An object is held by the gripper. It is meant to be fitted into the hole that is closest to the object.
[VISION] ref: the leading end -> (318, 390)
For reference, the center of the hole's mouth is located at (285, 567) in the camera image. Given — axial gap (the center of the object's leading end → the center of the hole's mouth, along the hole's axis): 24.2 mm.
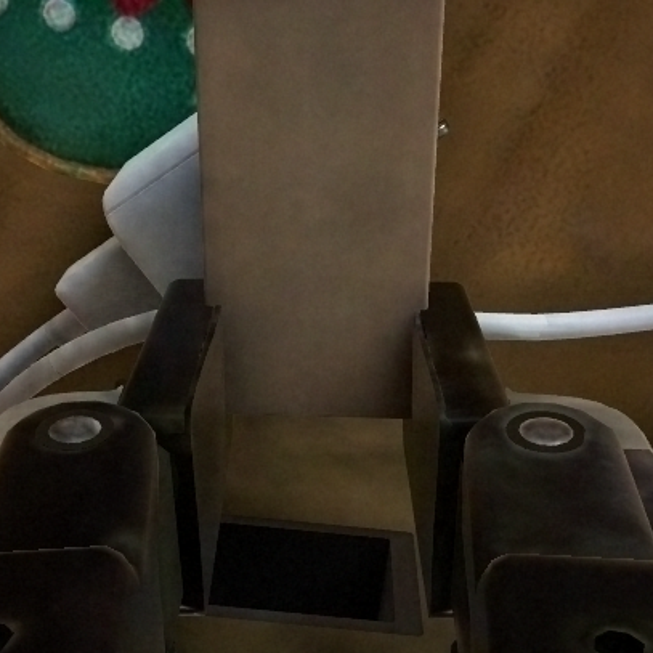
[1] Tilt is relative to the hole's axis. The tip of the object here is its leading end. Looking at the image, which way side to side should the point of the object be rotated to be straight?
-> Left
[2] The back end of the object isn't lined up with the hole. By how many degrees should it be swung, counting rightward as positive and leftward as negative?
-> +5°
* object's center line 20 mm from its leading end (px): (319, 228)
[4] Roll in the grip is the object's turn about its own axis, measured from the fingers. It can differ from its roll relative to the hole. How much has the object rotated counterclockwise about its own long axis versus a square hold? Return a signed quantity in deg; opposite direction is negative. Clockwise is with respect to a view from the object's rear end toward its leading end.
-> -3
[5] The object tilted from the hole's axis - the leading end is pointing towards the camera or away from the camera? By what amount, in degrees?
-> 0 deg
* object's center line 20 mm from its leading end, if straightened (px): (335, 230)
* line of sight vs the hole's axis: 54 deg
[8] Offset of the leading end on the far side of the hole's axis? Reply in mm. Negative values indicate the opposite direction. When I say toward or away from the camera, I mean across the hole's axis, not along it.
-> 2.6
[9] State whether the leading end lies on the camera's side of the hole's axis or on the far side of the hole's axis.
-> far side
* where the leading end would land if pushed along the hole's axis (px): (300, 557)
